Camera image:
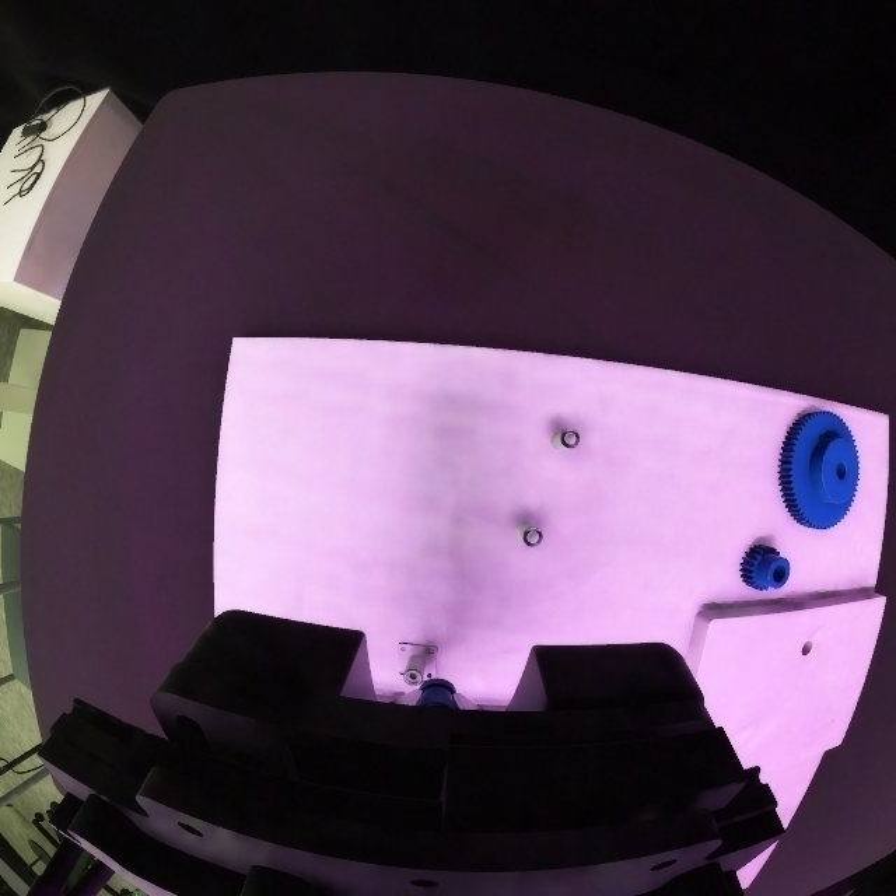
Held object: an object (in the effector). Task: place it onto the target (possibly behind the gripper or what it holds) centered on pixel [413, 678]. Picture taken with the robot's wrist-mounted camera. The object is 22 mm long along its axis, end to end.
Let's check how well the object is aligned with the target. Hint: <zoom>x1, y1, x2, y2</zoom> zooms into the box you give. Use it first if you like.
<zoom>370, 600, 510, 740</zoom>
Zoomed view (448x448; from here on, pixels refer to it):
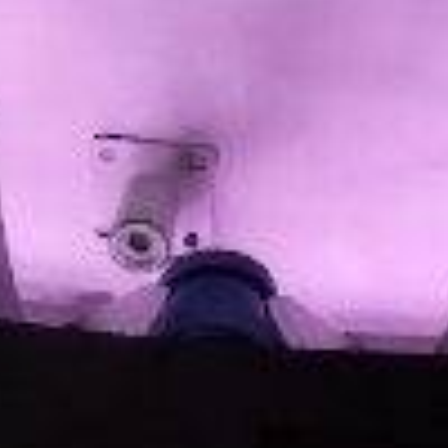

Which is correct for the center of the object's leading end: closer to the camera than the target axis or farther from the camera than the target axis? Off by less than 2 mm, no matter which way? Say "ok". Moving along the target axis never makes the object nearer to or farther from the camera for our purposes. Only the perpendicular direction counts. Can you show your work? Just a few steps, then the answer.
Leading end at (217, 292), target at (139, 248)
Gap along the axis ≈ 16.5 mm
Pushed straight on, it lands at (223, 231)
Its miss has a component of 30.2 px closer to the camera
Scale that way ≈ 6.61 px/mm
Offset = 30.2 / 6.61 = 4.6 mm
Answer: closer

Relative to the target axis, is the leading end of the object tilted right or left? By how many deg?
left, 1°
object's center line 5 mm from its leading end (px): (215, 318)
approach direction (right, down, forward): [0.03, 0.04, 1.00]
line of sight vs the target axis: 29°
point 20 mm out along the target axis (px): (121, 324)
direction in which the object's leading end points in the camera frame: [0.02, -0.10, 1.00]
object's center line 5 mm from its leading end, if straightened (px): (215, 313)
